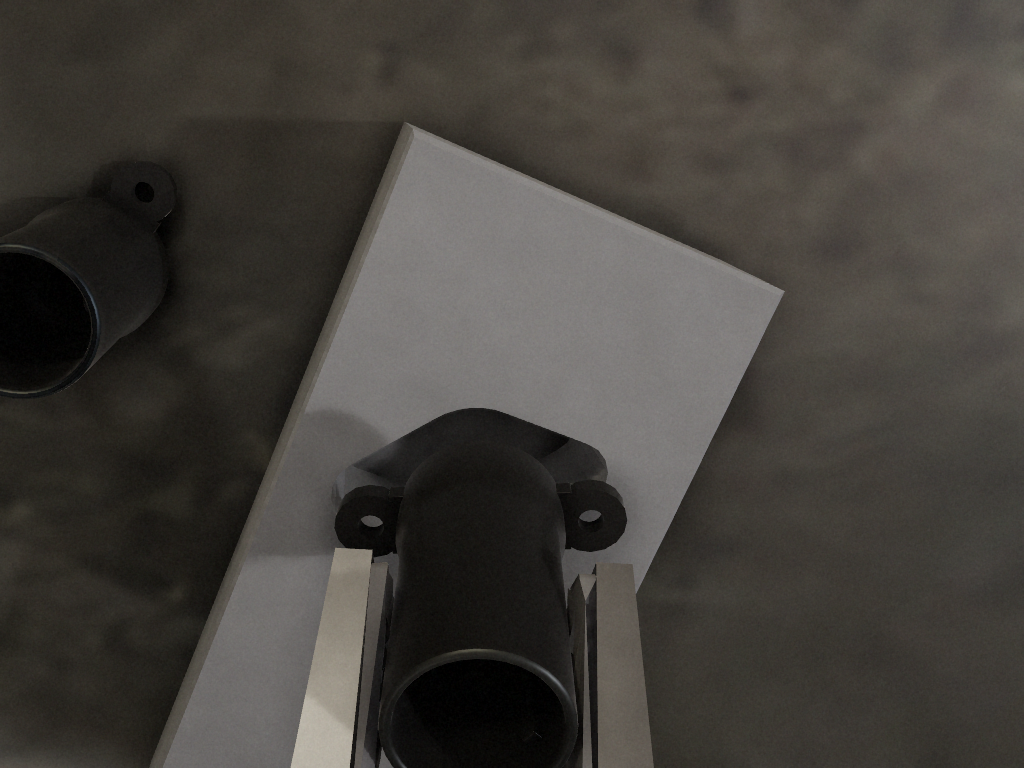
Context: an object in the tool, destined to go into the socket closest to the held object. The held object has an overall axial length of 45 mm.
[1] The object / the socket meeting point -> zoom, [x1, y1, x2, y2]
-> [180, 208, 740, 768]
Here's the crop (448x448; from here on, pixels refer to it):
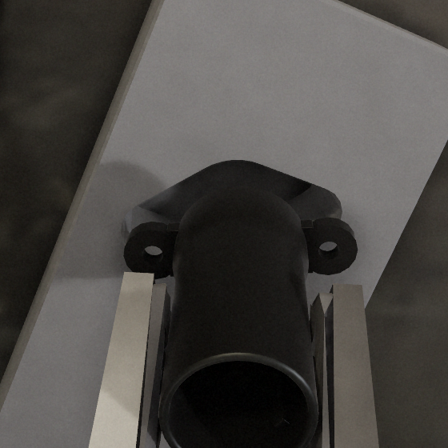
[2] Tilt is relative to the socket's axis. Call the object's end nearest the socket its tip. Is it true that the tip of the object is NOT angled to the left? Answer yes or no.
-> yes
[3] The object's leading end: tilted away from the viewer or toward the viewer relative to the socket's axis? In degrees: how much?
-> toward, 6°
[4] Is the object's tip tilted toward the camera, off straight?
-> Yes.
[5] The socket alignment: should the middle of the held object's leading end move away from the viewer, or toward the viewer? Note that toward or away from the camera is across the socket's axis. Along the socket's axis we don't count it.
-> away
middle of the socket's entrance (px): (233, 221)
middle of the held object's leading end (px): (240, 244)
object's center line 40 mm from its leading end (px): (239, 394)
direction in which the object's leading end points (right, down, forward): [-0.02, -0.41, 0.91]
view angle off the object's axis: 31°
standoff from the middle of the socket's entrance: 16.4 mm
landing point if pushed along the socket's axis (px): (231, 212)
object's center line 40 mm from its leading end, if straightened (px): (273, 359)
